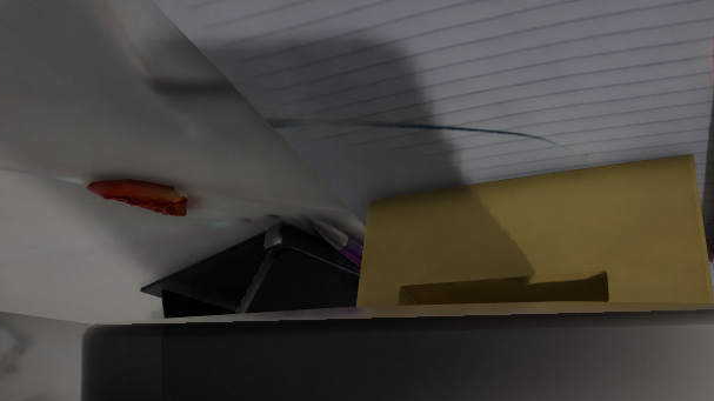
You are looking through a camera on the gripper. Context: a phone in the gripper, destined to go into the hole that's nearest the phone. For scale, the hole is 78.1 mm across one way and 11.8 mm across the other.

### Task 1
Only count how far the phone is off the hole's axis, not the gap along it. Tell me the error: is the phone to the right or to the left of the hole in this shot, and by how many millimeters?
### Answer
To the left, 13 millimeters
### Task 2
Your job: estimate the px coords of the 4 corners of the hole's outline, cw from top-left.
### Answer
(399, 285), (607, 270), (609, 302), (397, 314)
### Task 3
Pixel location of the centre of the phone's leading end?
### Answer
(454, 320)
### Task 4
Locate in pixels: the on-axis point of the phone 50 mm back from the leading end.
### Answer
(450, 326)
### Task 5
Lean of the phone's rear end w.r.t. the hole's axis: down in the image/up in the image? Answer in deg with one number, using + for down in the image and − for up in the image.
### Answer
21
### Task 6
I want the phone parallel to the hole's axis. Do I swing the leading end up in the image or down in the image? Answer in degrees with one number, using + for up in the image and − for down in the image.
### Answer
-21
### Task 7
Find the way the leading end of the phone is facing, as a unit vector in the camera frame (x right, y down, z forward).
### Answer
[0.09, 0.08, 0.99]
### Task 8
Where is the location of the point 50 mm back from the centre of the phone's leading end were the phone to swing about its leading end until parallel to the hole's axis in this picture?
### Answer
(397, 263)
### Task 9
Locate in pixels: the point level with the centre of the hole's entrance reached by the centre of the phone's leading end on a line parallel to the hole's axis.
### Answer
(464, 329)
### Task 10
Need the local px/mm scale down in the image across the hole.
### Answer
2.5
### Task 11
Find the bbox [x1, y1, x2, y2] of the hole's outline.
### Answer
[397, 270, 609, 314]
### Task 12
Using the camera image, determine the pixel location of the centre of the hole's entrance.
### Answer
(496, 293)
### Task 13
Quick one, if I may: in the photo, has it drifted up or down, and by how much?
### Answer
Down, 12 mm
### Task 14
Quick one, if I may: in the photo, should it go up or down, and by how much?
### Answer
Up, 12 mm
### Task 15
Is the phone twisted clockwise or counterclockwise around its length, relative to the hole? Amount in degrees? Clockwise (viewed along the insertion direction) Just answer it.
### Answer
counterclockwise, 1°
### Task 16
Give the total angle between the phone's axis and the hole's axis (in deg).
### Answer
27°
